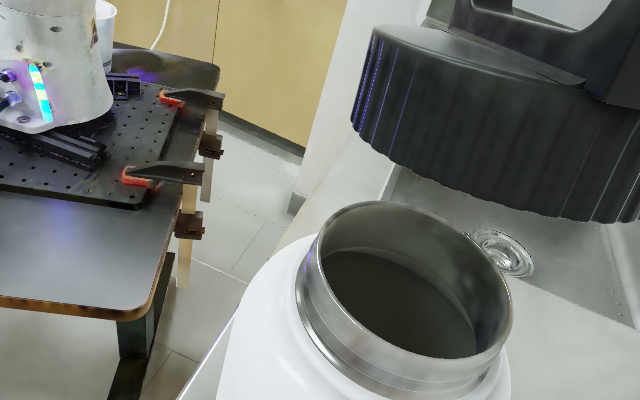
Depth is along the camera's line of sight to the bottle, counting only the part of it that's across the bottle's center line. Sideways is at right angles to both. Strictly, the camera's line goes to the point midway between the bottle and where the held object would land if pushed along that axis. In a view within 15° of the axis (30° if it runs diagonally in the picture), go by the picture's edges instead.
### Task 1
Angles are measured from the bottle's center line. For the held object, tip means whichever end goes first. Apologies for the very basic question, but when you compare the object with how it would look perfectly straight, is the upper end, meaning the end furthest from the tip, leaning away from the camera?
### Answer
Yes
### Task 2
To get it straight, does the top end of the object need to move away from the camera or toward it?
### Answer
Toward
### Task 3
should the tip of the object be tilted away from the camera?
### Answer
yes
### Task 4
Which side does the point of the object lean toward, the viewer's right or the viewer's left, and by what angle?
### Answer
The viewer's right, 9°
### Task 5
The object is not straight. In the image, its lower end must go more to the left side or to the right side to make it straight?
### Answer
left
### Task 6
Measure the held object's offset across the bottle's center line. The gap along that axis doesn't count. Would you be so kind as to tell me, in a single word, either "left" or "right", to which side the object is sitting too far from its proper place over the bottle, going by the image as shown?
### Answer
right
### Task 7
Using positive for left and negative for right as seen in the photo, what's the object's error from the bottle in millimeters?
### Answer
-1.3 mm
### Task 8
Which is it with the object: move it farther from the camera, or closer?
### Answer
Move it closer to the camera, 8.6 mm.
